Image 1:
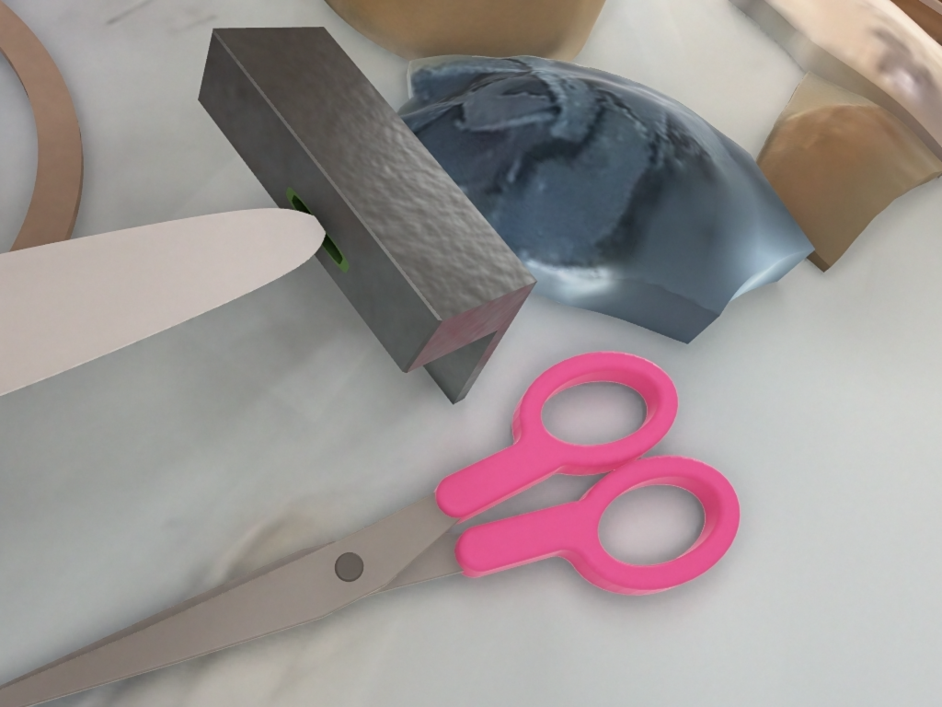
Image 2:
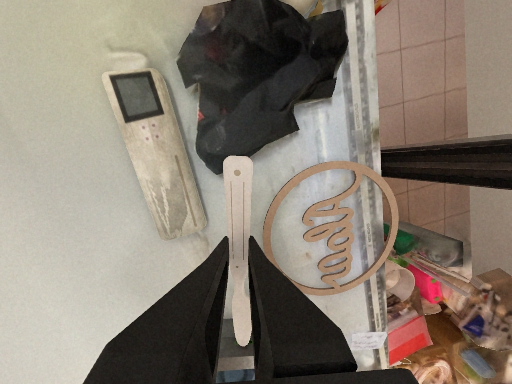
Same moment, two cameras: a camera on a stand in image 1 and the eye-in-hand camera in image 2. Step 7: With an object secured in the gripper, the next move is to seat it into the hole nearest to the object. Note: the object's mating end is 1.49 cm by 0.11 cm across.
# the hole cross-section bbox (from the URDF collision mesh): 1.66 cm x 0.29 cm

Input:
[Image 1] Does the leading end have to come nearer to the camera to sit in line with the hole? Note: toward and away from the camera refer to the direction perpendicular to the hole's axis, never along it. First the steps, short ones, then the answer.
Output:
Image 1: leading end at (319, 225), hole at (316, 229)
Image 2: leading end at (242, 345), hole at (244, 342)
Let g be the gap along the axis, d the offset away from image 1's camera, and s the offset downward in image 1
s ≈ -0.6 mm
In image 1 it looks -0.6 mm out along the axis: 0.82 g + 0.57 d = -0.6
In image 2 it looks -2.6 mm out along the axis: 0.4 g + 0.82 d + 0.41 s = -2.6
Solving: g = 1.9 mm, d = -3.8 mm
=> No
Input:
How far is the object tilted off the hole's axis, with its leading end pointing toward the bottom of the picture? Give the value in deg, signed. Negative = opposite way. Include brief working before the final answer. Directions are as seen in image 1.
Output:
Leading end at (319, 225)
30 mm back along its center line: (166, 272)
If it were straight, that would be at (160, 264)
The difference has a component of 8.5 px toward the bottom of the picture
At about 6.72 px/mm, that's 8.5 / 6.72 = 1.3 mm
Its tail end leans asin(1.3 / 30) = 2° that way, so its leading end points toward the top of the picture
=> -2
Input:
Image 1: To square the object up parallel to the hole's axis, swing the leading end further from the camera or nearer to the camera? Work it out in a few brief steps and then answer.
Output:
If it were straight, the object would be seen about 55° from end-on
It's seen about 53° from end-on
Its tail end leans 55 - 53 = 2° nearer to the camera, so its leading end points further from the camera
=> Nearer
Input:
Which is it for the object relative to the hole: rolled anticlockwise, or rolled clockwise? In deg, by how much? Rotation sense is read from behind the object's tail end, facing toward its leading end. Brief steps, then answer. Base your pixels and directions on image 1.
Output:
Across its leading end, its midline runs from (309, 211) to (328, 239)
Matched to the hole, that would run from (308, 213) to (329, 238)
So it's rolled about 8° clockwise
=> Clockwise, 8°
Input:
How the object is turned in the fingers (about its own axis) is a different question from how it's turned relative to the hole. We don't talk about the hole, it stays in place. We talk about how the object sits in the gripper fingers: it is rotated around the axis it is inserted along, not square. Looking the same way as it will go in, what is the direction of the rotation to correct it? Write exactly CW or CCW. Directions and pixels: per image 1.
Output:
CCW
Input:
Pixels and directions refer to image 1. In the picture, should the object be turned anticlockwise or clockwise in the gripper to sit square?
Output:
anticlockwise
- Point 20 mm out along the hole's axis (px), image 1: (220, 253)
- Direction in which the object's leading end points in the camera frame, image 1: [0.63, -0.36, 0.69]
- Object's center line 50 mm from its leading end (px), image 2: (242, 316)
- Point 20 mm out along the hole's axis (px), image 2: (245, 331)
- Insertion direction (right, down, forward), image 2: [-0.09, 0.91, 0.40]
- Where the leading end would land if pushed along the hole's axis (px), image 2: (242, 346)
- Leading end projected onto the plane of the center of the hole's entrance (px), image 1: (327, 223)
